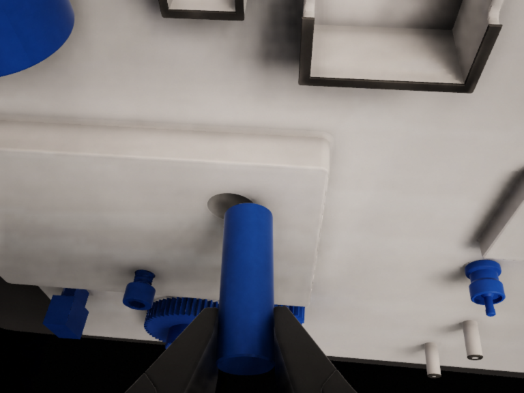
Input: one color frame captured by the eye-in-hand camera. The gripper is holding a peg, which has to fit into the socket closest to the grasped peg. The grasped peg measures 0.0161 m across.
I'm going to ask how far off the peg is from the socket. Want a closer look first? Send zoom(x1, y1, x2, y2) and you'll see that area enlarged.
zoom(120, 120, 390, 390)
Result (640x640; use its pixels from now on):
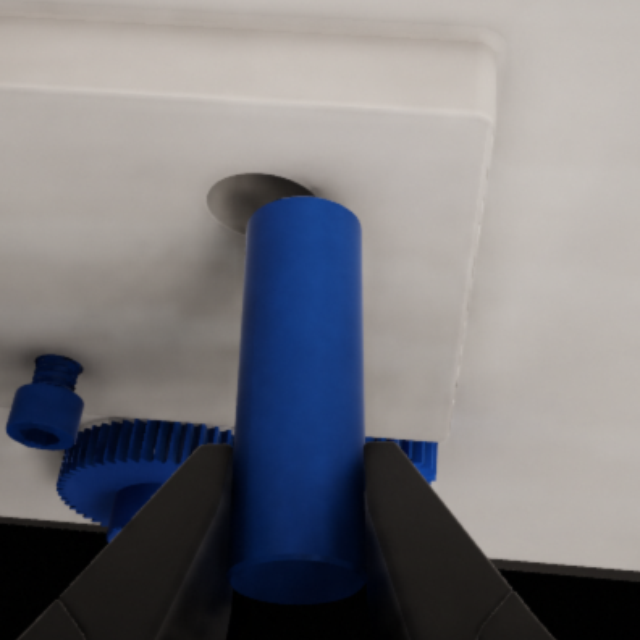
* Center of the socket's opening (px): (263, 208)
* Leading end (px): (304, 228)
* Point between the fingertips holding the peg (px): (309, 462)
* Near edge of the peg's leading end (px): (309, 193)
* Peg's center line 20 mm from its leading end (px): (301, 354)
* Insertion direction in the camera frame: [0.09, -0.81, 0.58]
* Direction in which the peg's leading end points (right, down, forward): [0.00, -0.79, 0.61]
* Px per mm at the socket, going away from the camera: 3.8
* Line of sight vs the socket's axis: 57 deg
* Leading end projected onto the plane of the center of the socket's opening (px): (308, 196)
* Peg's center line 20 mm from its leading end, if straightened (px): (287, 356)

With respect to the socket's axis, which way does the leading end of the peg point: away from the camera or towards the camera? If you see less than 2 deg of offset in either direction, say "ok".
Away

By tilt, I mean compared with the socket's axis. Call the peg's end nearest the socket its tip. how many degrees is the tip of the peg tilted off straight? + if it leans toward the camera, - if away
-3°

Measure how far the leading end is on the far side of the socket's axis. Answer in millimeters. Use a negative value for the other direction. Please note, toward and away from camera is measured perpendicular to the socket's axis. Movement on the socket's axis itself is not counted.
-5

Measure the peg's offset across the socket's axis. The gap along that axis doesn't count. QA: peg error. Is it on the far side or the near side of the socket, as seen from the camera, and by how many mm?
Near side, 5 mm

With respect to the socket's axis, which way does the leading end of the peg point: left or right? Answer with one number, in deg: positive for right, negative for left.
-5

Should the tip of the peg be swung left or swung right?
It should be swung right.
